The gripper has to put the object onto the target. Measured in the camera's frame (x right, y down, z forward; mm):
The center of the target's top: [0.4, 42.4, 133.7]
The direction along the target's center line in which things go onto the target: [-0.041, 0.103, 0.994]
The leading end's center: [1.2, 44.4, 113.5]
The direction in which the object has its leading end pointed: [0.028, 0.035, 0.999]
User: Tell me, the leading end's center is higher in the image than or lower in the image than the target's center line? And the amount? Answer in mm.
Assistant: Lower, 4.0 mm
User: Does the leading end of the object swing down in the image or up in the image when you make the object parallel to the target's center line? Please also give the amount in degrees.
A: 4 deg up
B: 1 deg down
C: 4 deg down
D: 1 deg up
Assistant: C
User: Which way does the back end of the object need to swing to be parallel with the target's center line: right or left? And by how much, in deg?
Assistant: Right, 4 deg
